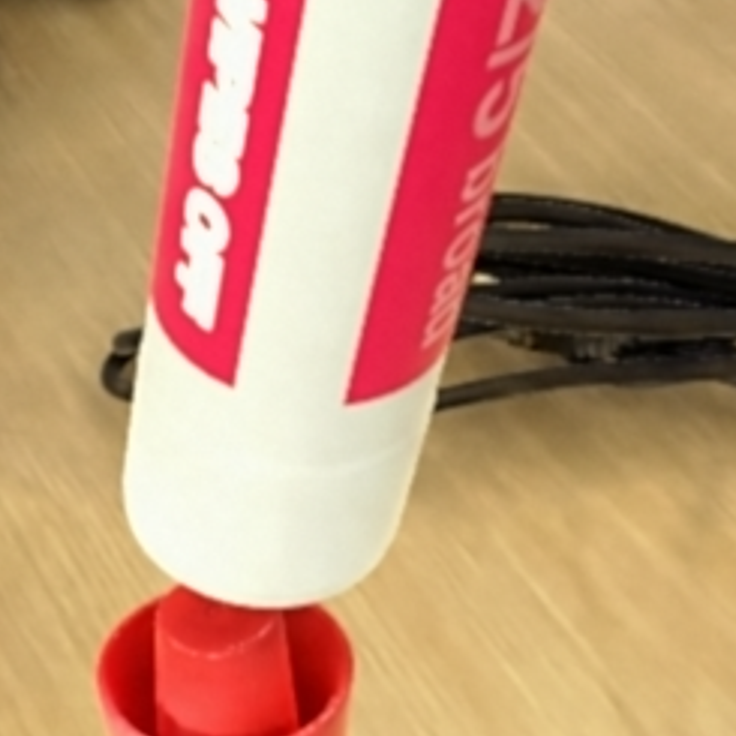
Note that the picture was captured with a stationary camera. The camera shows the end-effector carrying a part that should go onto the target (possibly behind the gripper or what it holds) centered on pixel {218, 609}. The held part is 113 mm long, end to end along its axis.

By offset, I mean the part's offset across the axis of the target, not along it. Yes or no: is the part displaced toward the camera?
Yes
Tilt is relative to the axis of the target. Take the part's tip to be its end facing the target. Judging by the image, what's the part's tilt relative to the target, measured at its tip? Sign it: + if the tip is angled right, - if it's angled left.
-10.3°
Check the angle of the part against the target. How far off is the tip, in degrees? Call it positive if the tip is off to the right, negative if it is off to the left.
-10.3°
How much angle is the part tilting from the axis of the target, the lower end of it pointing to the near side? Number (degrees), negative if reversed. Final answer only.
-6.4
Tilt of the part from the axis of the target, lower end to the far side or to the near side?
Far side
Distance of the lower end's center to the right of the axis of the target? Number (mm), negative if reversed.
3.1
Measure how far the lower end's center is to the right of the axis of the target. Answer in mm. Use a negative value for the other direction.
3.1
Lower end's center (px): x=258, y=507
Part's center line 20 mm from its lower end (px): x=309, y=265
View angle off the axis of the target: 47.1°
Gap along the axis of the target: 10.1 mm
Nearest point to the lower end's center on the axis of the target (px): x=210, y=498
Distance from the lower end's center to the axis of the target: 3.4 mm
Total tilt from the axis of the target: 12.1°
